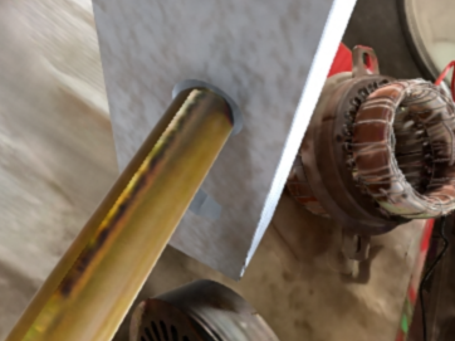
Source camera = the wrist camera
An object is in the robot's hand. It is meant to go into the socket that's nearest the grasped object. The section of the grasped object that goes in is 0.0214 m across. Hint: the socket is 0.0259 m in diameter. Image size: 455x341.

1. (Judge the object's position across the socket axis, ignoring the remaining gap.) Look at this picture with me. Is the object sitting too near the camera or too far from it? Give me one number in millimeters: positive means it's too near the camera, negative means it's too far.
+5 mm
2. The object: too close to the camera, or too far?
Too close
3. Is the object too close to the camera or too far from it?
Too close
